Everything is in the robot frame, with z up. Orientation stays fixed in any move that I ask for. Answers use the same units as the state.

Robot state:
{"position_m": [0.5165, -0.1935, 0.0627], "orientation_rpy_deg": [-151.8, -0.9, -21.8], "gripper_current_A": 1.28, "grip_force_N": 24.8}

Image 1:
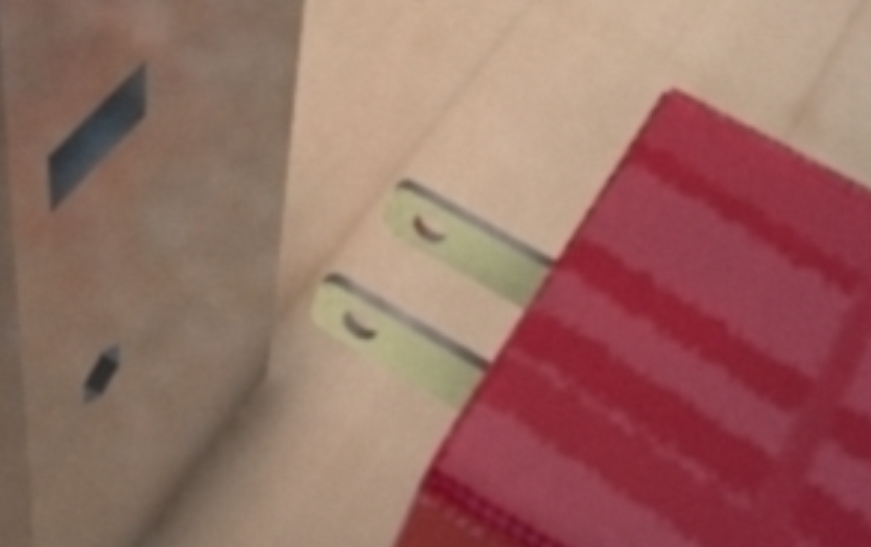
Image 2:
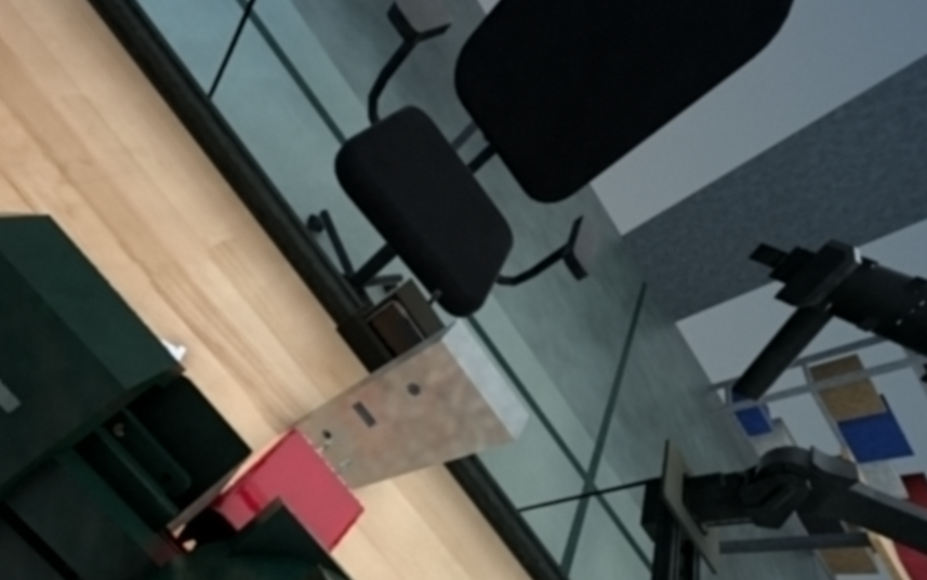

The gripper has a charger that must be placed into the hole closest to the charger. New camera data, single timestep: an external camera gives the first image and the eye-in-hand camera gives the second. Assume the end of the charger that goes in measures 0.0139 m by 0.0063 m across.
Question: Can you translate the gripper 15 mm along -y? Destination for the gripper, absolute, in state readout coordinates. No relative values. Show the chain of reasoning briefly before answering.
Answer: Now at [0.5165, -0.1935, 0.0627]
Move by [0.0000, -0.0150, 0.0000]
x: 0.5165 + 0.0000 = 0.5165
y: -0.1935 - 0.0150 = -0.2085
z: 0.0627 + 0.0000 = 0.0627
So: [0.5165, -0.2085, 0.0627]
